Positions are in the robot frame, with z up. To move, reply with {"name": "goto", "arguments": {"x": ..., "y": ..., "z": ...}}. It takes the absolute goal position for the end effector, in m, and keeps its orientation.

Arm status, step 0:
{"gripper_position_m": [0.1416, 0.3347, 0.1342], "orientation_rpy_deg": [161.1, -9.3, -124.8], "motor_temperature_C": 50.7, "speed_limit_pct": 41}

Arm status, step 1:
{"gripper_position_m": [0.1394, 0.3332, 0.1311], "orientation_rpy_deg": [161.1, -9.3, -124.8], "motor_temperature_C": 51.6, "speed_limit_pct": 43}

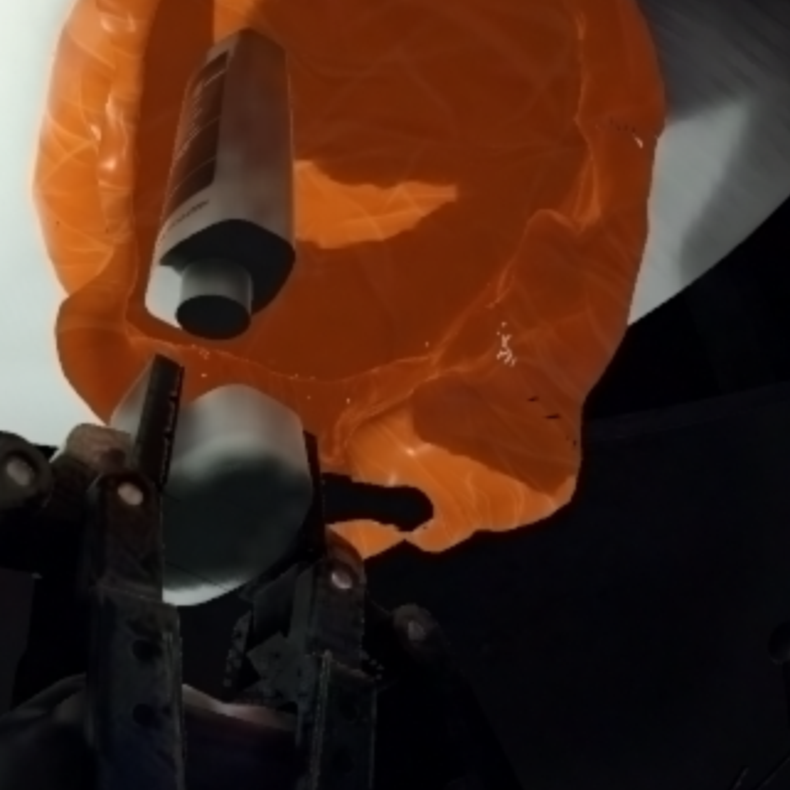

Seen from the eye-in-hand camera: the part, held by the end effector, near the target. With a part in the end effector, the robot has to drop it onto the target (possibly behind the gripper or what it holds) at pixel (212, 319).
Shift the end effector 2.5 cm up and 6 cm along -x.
{"name": "goto", "arguments": {"x": 0.0794, "y": 0.3332, "z": 0.1561}}

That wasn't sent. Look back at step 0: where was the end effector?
[0.1416, 0.3347, 0.1342]

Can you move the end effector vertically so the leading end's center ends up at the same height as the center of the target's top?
{"name": "goto", "arguments": {"x": 0.1394, "y": 0.3332, "z": 0.0943}}
